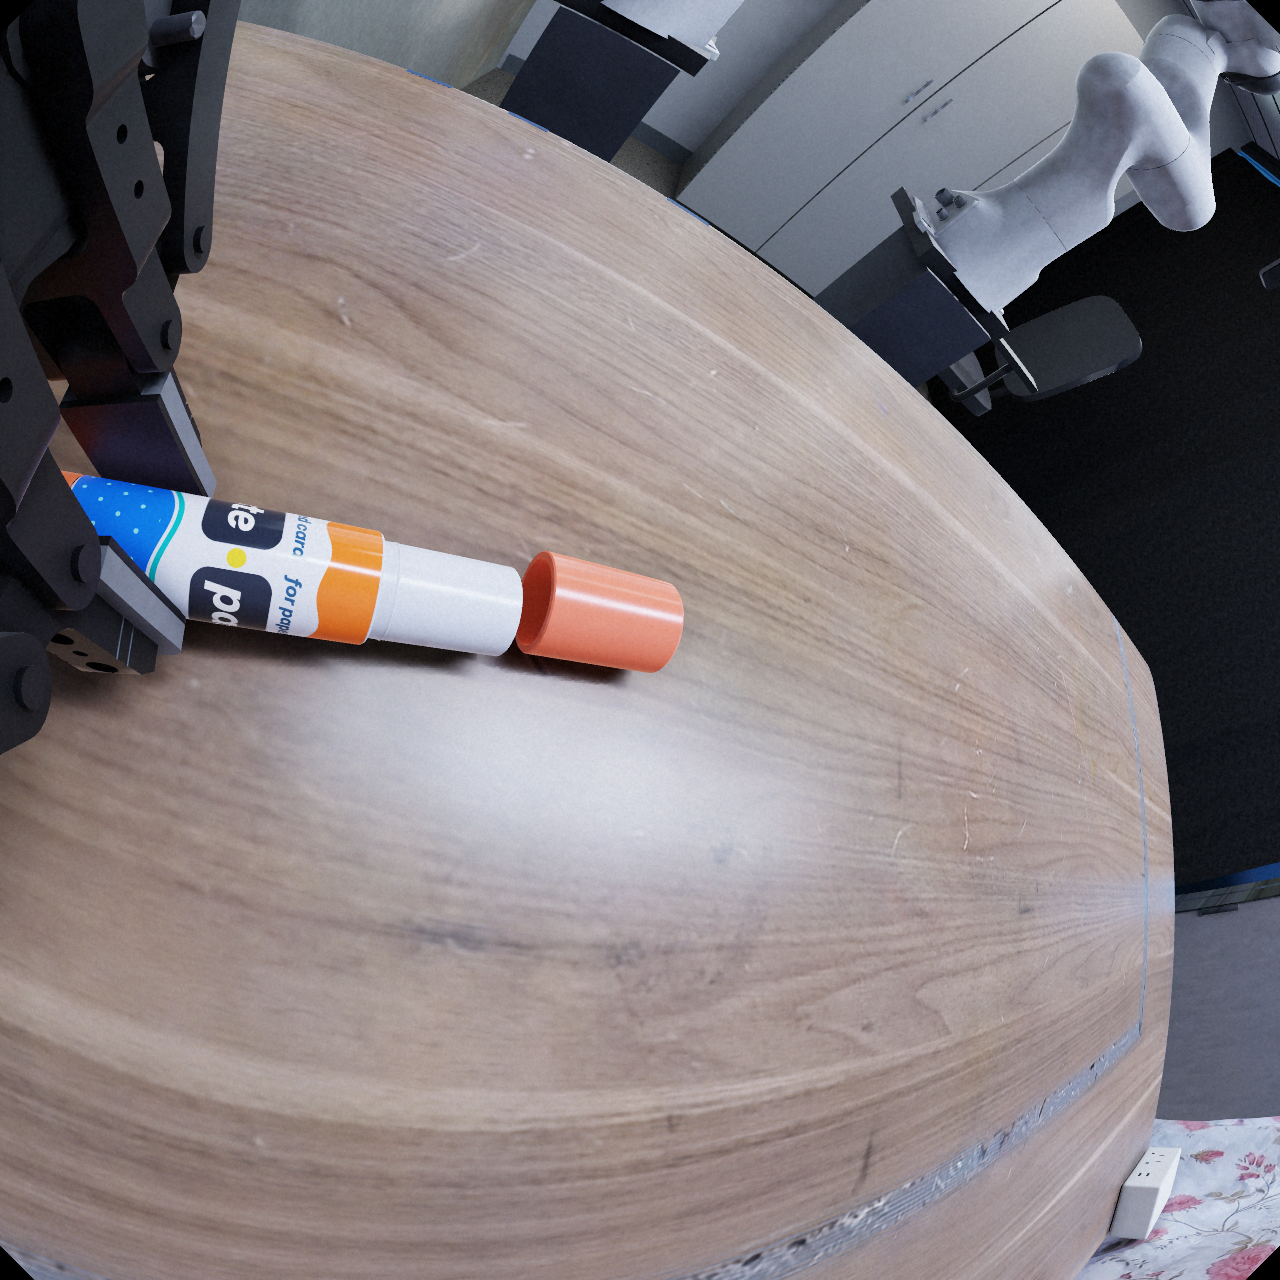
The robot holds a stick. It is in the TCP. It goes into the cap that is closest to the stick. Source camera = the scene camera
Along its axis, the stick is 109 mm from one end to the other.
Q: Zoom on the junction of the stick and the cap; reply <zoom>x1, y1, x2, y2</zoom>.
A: <zoom>130, 380, 580, 830</zoom>
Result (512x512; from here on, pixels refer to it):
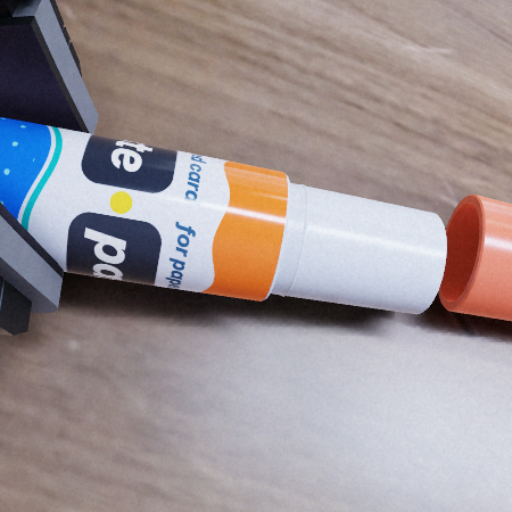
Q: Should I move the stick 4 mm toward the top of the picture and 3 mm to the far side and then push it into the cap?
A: Not yet. Swing the stick's tail end 6.0° to the far side, pivoting on its leading end. Then make that move, and slide it straight in.
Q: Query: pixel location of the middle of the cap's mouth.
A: (458, 252)
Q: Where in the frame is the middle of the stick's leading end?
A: (424, 263)
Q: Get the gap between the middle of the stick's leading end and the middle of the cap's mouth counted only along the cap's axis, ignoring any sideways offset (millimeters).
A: 8 mm
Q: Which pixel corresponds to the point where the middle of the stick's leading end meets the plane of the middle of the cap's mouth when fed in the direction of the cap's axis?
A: (460, 270)
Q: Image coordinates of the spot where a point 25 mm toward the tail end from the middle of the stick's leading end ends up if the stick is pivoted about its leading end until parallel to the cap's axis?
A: (303, 239)
